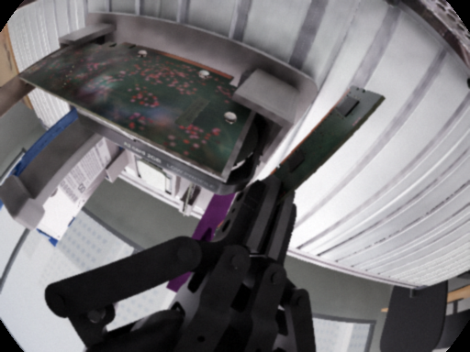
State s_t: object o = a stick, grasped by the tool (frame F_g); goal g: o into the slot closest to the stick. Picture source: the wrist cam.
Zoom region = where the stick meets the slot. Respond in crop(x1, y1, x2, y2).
crop(180, 150, 350, 320)
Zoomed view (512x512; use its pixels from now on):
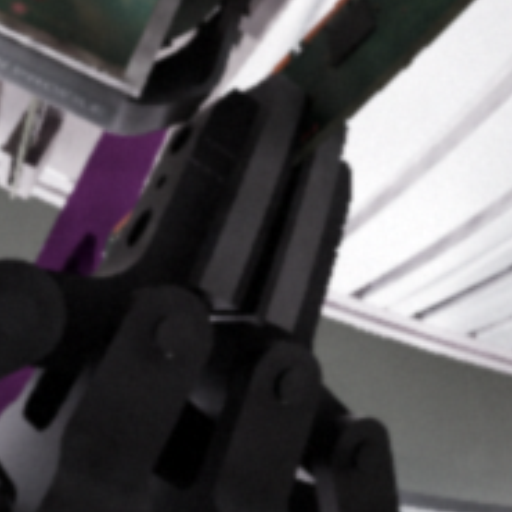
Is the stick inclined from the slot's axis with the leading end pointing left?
yes
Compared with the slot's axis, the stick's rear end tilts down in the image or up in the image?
up
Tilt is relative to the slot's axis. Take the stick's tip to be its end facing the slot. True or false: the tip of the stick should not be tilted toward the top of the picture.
False
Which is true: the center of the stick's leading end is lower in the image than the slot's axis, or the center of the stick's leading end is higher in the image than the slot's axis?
lower
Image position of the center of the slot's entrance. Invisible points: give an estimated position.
(69, 285)
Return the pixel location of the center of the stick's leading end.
(97, 279)
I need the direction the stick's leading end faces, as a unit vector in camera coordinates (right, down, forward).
[-0.55, 0.65, 0.53]
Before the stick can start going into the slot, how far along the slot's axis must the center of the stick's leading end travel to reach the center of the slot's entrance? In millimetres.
Unclear when looking along the axis: roughly 23 to 41 mm. A side view would help.
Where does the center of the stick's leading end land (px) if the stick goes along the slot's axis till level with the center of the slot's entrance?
(78, 298)
